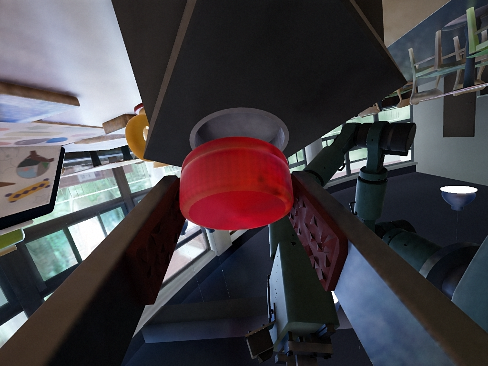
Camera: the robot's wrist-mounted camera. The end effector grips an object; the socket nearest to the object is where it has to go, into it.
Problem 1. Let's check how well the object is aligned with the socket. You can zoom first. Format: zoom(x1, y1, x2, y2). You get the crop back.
zoom(130, 30, 360, 260)
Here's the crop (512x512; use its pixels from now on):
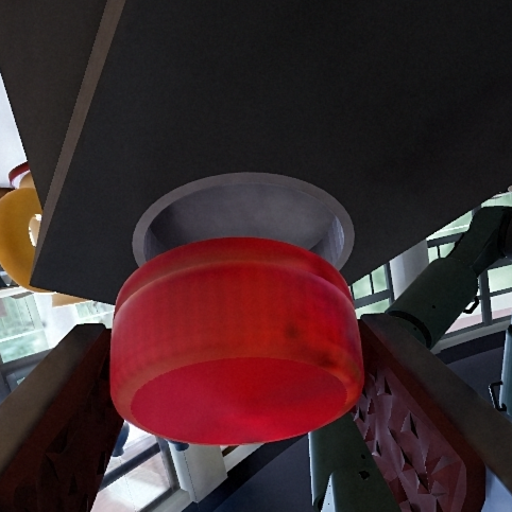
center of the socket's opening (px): [244, 256]
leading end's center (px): [235, 320]
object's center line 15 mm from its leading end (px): [239, 397]
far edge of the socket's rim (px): [246, 303]
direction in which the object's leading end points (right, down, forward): [-0.07, -0.84, 0.53]
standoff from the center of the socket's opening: 19.6 mm
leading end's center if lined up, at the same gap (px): [249, 338]
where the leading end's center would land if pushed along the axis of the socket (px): [231, 232]

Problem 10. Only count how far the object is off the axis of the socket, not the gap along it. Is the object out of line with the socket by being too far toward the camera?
Yes

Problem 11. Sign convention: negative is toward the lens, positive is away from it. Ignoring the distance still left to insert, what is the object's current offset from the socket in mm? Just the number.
-8.3

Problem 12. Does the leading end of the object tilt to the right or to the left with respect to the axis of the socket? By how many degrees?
0°

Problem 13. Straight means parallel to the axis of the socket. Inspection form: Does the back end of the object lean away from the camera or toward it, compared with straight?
The back end leans 8° toward the camera.

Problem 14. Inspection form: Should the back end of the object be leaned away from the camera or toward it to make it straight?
The back end should be leaned 8° away from the camera.
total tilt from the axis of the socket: 8°
